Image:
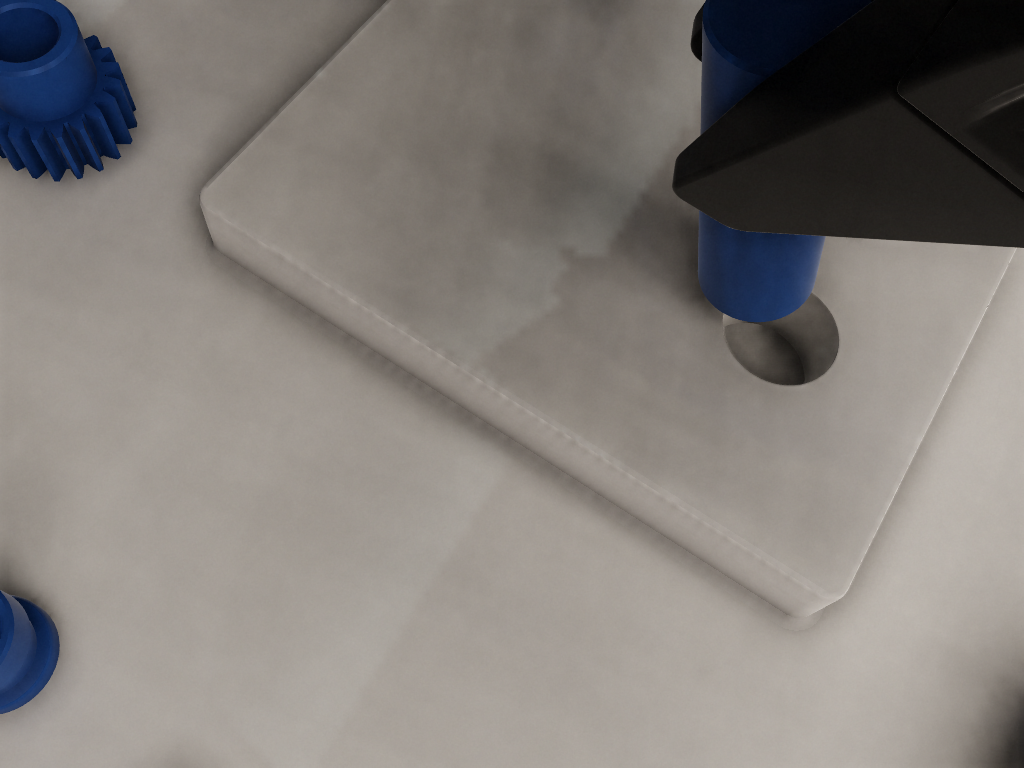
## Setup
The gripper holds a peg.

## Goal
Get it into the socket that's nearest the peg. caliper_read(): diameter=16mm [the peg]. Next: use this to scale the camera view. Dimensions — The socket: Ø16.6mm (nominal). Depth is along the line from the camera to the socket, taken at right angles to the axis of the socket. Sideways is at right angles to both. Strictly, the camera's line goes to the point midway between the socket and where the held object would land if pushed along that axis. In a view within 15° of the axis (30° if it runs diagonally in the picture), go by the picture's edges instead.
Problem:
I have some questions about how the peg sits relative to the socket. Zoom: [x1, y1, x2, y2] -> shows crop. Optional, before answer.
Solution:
[434, 0, 1024, 590]
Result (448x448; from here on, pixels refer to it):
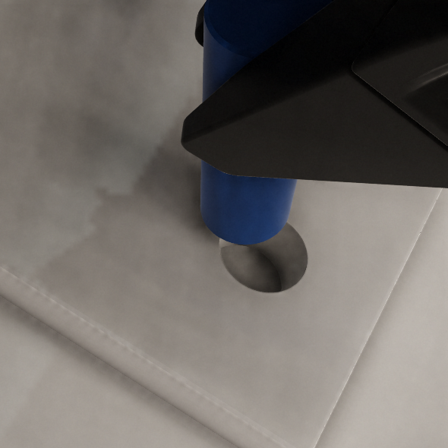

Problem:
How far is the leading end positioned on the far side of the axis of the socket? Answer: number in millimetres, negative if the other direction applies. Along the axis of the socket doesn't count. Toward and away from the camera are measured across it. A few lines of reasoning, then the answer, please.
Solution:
Leading end at (244, 207), socket at (263, 251)
Gap along the axis ≈ 6.3 mm
Pushed straight in, it lands at (234, 224)
Its miss has a component of 7.4 px farther from the camera
Scale that way ≈ 4.46 px/mm
Offset = 7.4 / 4.46 = 1.7 mm
Answer: 1.7

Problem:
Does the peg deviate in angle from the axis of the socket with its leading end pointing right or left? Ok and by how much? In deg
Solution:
right, 12°
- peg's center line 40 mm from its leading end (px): (263, 57)
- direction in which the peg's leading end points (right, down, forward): [0.16, 0.41, 0.90]
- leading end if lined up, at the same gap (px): (275, 235)
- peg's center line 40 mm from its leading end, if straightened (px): (337, 56)
